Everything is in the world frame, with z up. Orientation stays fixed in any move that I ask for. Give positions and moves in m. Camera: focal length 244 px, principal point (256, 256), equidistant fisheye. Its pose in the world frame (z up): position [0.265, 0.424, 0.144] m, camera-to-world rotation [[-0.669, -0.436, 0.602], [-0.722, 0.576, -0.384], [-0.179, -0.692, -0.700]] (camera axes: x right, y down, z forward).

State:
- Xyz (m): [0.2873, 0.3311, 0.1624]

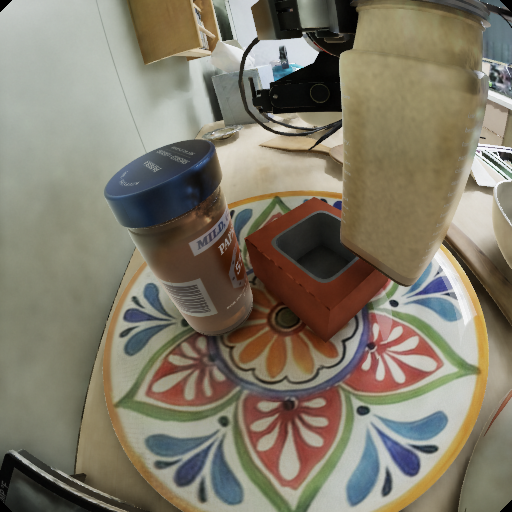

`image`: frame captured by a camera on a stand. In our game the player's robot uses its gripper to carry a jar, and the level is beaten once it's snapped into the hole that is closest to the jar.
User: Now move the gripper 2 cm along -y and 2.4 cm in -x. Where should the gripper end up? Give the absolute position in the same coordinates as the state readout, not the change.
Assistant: [0.2633, 0.3111, 0.1624]
